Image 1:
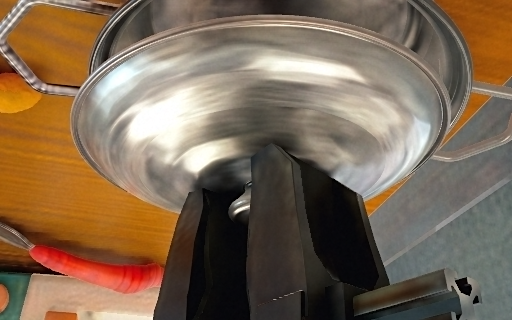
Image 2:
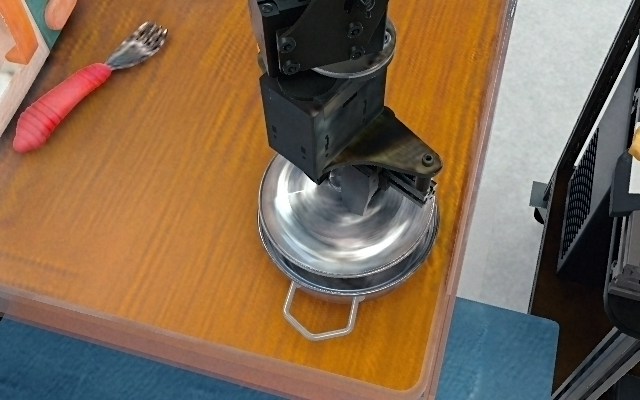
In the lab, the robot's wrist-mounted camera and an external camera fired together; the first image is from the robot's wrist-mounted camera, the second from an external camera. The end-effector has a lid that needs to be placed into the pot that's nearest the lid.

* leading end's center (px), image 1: (261, 134)
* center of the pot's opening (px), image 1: (277, 108)
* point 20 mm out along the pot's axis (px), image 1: (277, 172)
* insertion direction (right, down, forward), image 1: [0.03, -0.86, 0.52]
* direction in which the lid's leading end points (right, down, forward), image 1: [-0.02, -0.88, 0.47]
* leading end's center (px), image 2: (347, 197)
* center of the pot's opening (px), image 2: (347, 211)
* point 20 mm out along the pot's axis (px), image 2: (347, 192)
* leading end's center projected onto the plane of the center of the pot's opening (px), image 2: (347, 205)
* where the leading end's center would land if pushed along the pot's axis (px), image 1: (262, 108)
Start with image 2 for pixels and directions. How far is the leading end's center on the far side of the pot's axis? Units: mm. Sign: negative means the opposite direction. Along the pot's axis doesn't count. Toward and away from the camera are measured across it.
4.1
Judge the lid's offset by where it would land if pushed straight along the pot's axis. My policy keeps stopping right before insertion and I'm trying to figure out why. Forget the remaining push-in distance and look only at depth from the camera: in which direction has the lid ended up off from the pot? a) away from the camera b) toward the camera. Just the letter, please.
a
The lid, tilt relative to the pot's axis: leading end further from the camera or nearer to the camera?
further
